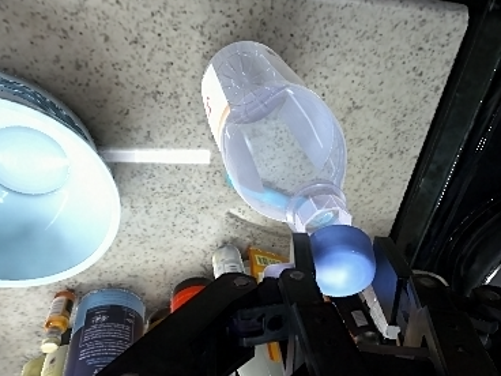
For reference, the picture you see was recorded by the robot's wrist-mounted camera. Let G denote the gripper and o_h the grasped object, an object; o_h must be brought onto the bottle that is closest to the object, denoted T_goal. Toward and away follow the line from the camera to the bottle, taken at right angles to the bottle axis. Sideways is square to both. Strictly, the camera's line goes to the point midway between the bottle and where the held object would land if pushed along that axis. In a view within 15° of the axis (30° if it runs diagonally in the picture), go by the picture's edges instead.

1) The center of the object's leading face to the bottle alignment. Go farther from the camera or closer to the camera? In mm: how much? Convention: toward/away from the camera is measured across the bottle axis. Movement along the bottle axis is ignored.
3.1 mm closer
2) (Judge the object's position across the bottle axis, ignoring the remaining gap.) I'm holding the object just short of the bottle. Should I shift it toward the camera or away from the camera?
I should shift it toward the camera.
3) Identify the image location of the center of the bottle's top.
[327, 229]
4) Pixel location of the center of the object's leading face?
[337, 250]
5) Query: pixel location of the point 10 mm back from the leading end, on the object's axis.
[339, 266]
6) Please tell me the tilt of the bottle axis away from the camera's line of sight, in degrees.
43.4
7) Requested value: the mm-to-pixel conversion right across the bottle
2.1
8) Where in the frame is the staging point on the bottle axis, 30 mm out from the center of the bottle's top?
[351, 272]
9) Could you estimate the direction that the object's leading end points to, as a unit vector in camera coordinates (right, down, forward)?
[0.02, -0.60, 0.80]
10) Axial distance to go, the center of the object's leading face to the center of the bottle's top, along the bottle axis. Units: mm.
12.6 mm
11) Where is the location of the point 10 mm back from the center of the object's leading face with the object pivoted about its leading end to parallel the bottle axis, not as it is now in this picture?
[345, 265]
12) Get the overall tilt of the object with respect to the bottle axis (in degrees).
15.0
